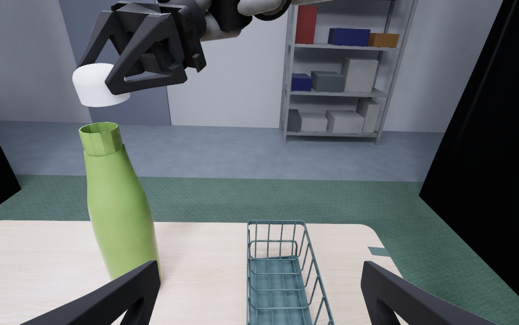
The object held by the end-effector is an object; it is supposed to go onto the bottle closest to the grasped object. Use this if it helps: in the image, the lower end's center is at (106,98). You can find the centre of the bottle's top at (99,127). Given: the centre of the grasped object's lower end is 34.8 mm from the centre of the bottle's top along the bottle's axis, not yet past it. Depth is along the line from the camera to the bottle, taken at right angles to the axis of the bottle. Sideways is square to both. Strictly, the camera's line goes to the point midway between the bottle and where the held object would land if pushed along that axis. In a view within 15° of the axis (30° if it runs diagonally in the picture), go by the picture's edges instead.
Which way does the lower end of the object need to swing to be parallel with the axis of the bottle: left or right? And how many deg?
Left, 5°

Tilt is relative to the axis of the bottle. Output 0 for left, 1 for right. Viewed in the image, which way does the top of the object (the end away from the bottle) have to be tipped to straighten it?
1

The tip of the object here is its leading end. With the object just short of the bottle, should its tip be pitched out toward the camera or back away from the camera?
Out toward the camera

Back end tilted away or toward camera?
toward

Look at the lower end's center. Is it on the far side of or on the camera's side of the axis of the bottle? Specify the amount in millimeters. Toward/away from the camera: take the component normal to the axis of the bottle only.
Unclear from this view: somewhere between 26.0 mm to the camera's side and 11.0 mm to the camera's side. A closer look or another angle would help.

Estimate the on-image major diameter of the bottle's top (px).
40 px

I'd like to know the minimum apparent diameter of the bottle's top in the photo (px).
11 px

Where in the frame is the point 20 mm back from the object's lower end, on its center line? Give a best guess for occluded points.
(99,77)

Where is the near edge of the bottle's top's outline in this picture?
(100,133)

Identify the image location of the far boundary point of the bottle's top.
(98,122)

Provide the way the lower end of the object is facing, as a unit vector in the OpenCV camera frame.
[-0.02, 0.82, 0.57]

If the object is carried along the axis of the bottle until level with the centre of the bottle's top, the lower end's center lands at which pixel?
(114,131)
